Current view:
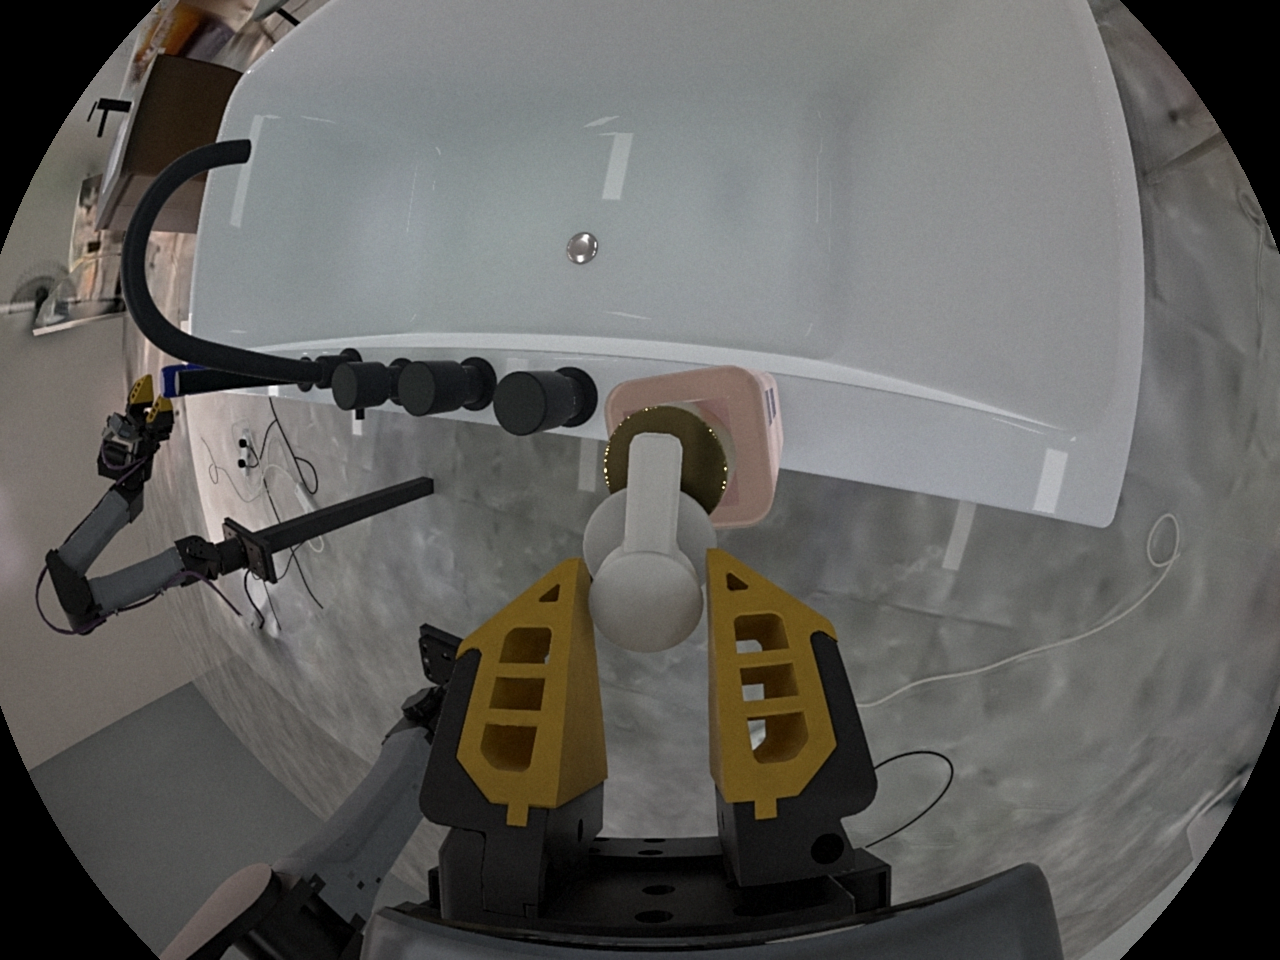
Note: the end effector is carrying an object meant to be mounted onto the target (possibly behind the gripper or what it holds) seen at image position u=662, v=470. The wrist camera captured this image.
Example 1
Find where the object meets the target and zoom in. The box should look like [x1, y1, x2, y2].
[470, 340, 890, 760]
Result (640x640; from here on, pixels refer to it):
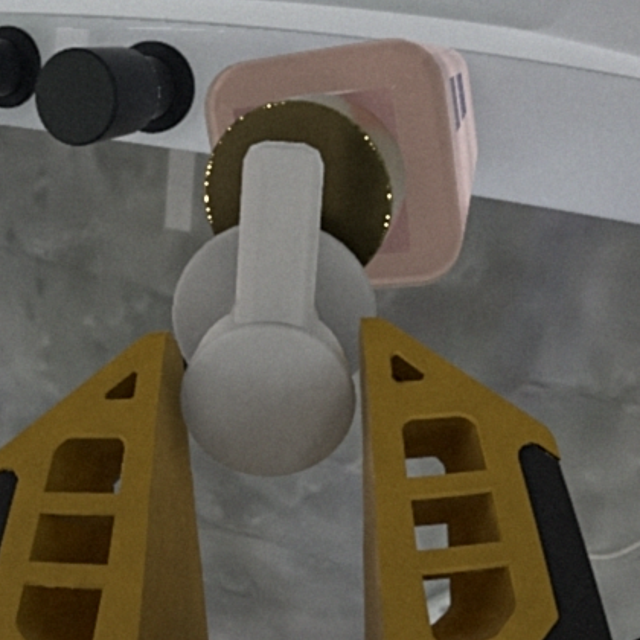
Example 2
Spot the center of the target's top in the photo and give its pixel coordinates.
(293, 198)
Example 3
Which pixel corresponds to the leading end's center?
(274, 317)
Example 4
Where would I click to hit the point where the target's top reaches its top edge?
(294, 98)
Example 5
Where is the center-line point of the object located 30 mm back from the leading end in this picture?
(269, 383)
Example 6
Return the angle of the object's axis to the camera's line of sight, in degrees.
22 degrees
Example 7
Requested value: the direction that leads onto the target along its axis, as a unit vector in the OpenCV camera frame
[0.32, -0.22, 0.92]
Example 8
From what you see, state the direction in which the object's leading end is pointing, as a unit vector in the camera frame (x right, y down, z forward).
[0.05, -0.23, 0.97]
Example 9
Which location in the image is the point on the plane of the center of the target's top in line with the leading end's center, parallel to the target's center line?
(285, 304)
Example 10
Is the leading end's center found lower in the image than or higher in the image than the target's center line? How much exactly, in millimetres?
Lower, 23.4 mm
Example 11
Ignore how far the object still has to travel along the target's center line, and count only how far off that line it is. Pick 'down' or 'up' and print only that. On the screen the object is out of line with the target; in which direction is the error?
down
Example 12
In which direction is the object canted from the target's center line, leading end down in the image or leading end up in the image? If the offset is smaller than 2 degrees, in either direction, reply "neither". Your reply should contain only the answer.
neither
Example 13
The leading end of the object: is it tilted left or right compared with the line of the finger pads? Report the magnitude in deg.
0 degrees
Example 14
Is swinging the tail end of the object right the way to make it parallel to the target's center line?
No
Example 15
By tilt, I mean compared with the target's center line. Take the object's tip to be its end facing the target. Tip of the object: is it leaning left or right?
Left.
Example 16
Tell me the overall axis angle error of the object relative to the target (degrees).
16 degrees
